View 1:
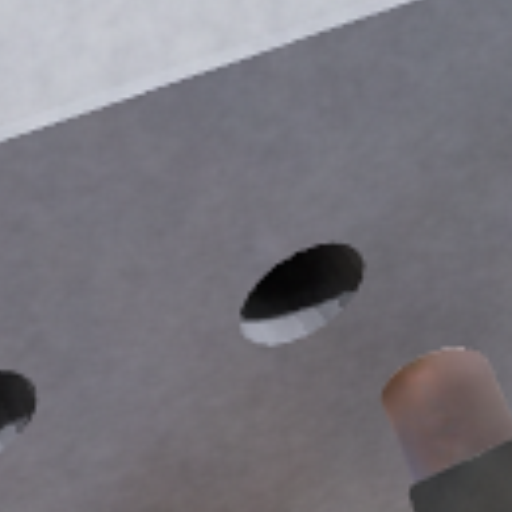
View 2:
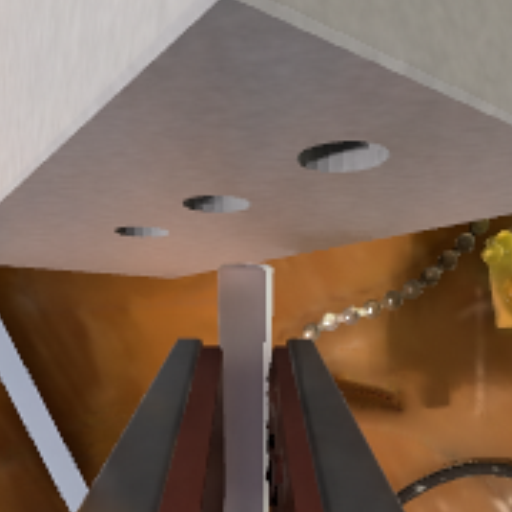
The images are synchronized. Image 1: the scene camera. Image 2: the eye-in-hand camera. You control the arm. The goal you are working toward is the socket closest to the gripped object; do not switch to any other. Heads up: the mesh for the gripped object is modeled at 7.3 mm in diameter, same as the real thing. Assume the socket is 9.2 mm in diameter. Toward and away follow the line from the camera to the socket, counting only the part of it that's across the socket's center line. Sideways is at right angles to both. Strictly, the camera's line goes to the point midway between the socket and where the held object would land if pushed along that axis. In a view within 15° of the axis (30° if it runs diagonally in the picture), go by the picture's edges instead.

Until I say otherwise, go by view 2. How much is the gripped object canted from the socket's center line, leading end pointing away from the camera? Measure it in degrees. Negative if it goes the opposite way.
-12
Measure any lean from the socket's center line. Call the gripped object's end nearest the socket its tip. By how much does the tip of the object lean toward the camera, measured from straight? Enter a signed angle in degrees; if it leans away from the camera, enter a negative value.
12°
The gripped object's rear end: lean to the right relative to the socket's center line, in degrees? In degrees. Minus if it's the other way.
0
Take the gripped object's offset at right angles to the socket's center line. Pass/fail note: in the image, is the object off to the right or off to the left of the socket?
Off to the right
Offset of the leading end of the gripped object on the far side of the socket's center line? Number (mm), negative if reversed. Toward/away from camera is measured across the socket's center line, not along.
-3
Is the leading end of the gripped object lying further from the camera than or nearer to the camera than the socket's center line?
nearer
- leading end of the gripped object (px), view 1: (431, 375)
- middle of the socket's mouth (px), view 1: (302, 294)
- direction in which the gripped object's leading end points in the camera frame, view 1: [-0.27, -0.75, 0.60]
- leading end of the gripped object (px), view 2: (245, 264)
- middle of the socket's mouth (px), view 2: (216, 204)
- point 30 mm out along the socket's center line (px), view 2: (217, 424)
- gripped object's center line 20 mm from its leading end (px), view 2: (244, 409)
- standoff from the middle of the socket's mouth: 8 mm
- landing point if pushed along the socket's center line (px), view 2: (245, 198)
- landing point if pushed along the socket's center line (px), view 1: (365, 282)
